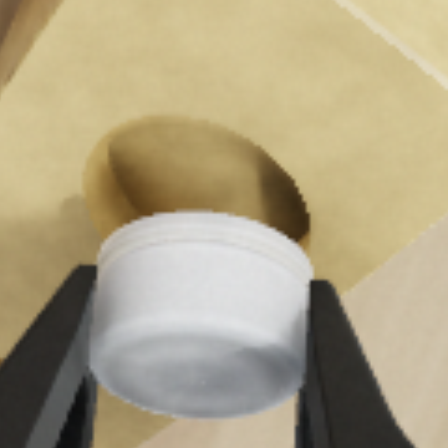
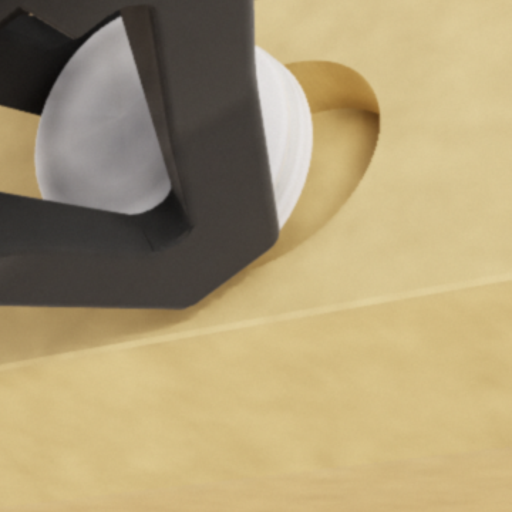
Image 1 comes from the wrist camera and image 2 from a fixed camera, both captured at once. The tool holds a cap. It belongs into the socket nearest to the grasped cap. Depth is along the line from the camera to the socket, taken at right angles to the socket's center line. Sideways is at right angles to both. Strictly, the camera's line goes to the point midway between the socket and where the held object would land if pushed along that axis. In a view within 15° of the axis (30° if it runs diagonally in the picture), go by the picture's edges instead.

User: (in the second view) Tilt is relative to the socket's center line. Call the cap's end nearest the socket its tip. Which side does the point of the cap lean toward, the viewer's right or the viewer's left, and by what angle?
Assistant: The viewer's right, 14°
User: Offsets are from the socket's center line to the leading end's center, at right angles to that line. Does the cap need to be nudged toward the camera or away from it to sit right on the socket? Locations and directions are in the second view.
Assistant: Away from it
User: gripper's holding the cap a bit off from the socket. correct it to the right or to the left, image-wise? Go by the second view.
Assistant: to the right
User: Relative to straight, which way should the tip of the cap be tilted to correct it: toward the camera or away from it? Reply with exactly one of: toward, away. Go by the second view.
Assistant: toward
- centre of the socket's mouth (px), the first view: x=193, y=214
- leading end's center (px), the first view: x=204, y=274
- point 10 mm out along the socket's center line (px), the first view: x=170, y=261
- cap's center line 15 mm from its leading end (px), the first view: x=196, y=371
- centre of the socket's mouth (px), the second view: x=257, y=164
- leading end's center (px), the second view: x=208, y=165
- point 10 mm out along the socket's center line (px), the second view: x=215, y=113
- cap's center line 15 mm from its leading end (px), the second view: x=128, y=120
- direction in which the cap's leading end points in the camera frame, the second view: [0.61, 0.34, 0.71]
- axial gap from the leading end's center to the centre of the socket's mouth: 7.1 mm
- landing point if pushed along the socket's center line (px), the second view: x=239, y=201
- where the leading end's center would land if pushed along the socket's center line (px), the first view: x=219, y=241
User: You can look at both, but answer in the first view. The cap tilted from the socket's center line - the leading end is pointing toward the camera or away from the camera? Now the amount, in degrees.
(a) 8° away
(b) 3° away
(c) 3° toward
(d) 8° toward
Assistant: d
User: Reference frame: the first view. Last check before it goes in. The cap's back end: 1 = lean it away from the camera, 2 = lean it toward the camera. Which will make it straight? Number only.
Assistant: 2
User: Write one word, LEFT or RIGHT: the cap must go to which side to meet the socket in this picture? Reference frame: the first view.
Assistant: LEFT
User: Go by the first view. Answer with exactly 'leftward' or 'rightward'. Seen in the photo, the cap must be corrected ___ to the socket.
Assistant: leftward
